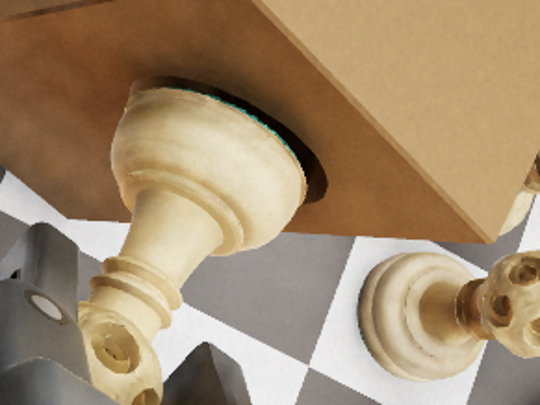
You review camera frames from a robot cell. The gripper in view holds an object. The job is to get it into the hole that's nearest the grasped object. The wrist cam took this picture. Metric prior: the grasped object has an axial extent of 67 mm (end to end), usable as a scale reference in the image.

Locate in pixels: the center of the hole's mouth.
[225, 143]
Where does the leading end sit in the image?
[216, 148]
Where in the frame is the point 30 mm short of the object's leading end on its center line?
[122, 317]
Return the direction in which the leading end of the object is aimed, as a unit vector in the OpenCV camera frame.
[0.48, -0.80, 0.37]
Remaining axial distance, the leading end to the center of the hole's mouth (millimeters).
3.6 mm
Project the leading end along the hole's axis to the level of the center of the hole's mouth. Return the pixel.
[227, 128]
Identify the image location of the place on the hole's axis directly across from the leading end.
[214, 163]
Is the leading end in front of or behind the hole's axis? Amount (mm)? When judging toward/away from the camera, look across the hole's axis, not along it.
in front, 5.3 mm
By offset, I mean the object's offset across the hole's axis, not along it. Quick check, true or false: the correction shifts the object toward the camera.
False
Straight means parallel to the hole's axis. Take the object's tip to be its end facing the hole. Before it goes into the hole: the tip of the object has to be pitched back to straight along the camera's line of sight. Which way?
Toward the lens
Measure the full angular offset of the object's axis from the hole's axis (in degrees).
6°
